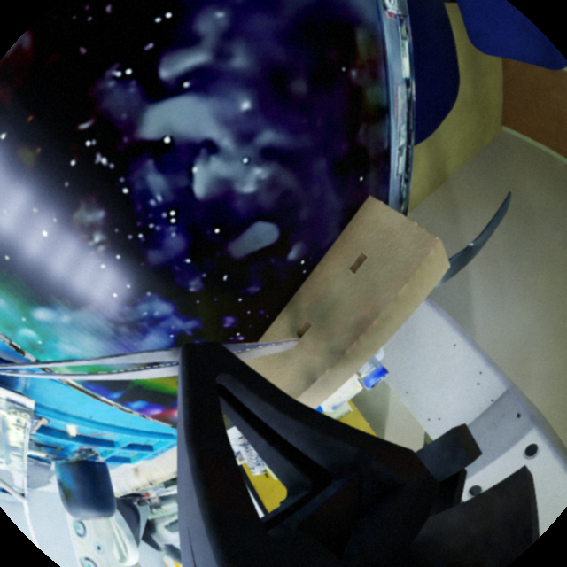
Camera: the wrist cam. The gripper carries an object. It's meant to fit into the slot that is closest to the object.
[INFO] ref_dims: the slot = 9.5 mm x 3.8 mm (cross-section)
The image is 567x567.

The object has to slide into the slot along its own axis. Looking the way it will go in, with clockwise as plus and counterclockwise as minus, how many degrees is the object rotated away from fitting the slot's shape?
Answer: +8.5°
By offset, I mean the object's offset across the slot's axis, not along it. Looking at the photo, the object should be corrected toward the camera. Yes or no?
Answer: Yes
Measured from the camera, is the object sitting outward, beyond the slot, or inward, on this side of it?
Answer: Outward
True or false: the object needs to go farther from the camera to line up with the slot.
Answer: False
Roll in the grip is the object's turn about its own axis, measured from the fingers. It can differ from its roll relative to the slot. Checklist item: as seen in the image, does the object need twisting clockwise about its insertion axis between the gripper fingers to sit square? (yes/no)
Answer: No
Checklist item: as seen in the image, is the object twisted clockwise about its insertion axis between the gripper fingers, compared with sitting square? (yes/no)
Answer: Yes
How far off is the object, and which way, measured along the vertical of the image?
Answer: 7.2 mm toward the bottom
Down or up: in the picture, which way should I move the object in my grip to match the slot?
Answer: up
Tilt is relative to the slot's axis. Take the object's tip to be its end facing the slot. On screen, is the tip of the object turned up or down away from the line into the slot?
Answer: up
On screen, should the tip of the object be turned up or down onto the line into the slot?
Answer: down
